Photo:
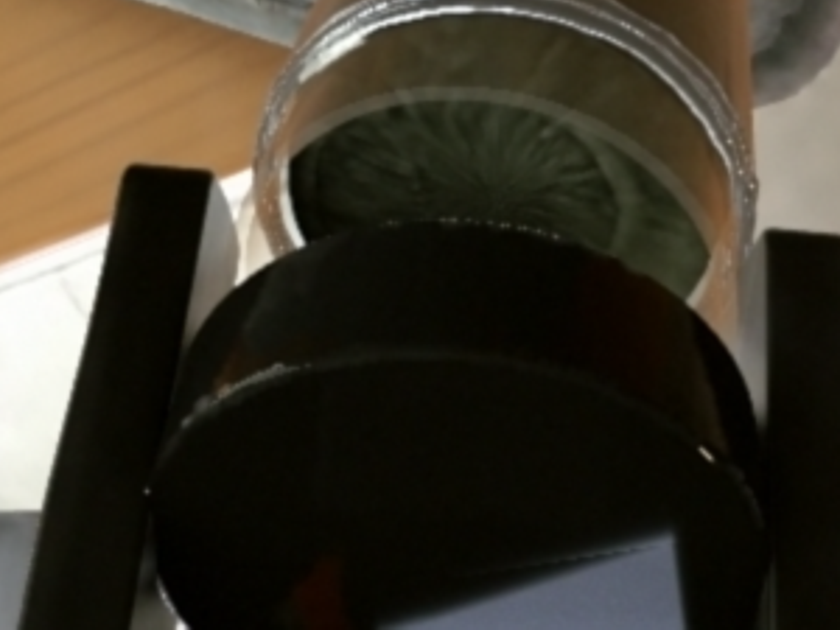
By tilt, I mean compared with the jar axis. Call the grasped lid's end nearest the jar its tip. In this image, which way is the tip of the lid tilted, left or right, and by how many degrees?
Left, 5.2 degrees
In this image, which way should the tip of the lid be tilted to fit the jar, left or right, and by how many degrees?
Right, 5.2 degrees
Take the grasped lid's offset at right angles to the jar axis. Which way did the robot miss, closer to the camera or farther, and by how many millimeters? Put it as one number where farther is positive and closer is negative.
+9 mm
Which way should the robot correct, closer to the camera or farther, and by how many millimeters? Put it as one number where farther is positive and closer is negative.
-9 mm
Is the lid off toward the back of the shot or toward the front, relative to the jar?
Toward the back
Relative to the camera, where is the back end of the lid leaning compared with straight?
Away from the camera
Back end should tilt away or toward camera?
toward
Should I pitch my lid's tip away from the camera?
Yes.
